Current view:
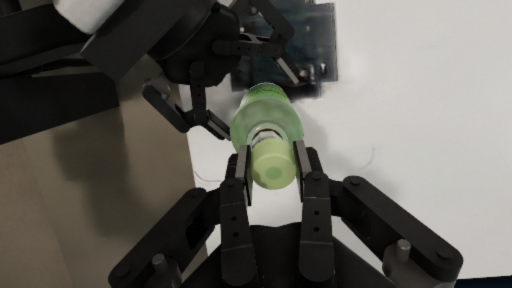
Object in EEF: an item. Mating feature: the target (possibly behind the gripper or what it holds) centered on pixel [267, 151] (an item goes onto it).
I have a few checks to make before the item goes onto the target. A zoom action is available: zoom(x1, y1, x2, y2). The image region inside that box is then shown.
zoom(210, 100, 310, 200)
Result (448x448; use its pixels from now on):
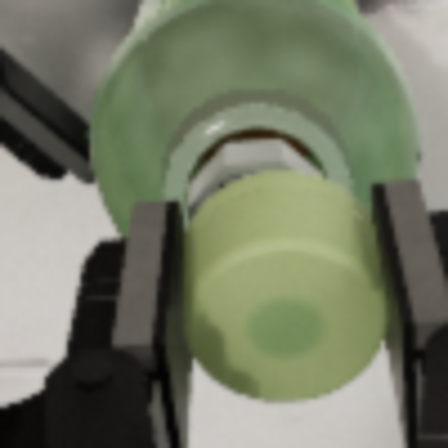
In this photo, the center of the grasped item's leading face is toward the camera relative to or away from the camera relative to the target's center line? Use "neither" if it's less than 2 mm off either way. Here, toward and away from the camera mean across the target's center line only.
neither
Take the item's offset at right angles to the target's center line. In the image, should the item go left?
Yes
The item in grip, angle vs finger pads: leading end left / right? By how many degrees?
0 degrees
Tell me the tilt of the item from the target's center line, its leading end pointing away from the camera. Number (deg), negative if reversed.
-16
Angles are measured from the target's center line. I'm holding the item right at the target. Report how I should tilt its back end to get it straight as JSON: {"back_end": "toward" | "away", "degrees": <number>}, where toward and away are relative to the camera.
{"back_end": "toward", "degrees": 16}
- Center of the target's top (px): (259, 230)
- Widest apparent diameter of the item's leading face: 195 px
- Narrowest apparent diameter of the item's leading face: 160 px
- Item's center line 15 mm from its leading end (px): (284, 315)
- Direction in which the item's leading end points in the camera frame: [0.01, -0.53, 0.85]
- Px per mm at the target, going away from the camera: 6.0
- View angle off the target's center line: 18 degrees
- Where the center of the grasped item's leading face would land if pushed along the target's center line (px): (277, 225)
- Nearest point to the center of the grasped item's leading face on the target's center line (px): (260, 258)
